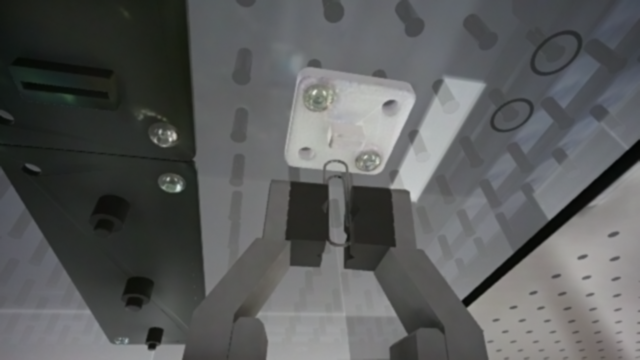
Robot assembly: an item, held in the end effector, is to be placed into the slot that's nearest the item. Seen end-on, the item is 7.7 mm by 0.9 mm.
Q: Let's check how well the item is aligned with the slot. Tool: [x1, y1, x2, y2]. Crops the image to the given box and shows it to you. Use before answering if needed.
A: [250, 100, 430, 280]
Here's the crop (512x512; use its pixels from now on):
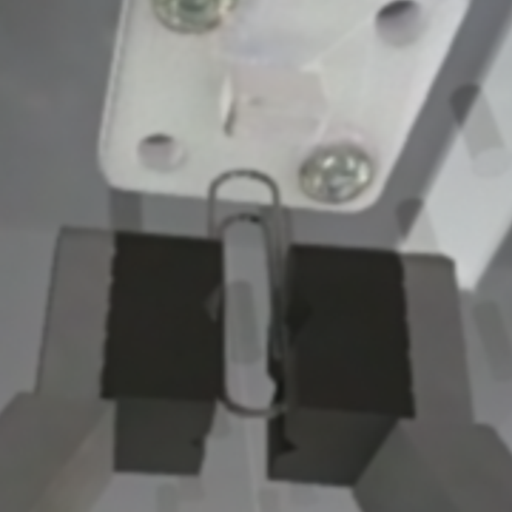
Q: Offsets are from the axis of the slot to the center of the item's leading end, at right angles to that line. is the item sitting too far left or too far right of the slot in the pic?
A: too far left
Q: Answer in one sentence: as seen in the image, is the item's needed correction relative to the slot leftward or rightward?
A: Its needed correction is rightward.
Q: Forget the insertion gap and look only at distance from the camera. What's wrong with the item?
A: Too close to the camera.
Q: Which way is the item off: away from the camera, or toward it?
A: toward
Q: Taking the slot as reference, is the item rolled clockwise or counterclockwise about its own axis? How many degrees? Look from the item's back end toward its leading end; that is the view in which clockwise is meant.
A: 12.0 degrees counterclockwise
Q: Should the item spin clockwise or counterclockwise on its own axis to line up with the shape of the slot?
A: Clockwise
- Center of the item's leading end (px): (243, 170)
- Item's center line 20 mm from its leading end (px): (247, 296)
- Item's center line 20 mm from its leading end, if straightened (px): (263, 313)
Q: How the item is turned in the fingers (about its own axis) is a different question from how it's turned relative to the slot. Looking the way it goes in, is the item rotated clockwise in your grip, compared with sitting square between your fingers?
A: No
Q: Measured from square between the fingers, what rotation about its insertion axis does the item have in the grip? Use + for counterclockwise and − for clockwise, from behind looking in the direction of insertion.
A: 5.9°
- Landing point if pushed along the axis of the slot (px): (232, 97)
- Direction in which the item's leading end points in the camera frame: [0.02, -0.64, 0.77]
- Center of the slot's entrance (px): (277, 121)
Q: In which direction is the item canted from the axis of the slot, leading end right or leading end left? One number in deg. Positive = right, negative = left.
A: 3.6
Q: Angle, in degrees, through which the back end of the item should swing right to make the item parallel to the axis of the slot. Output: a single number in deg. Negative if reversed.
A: 3.6
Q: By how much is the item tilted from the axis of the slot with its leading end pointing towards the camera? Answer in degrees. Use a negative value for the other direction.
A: -7.7
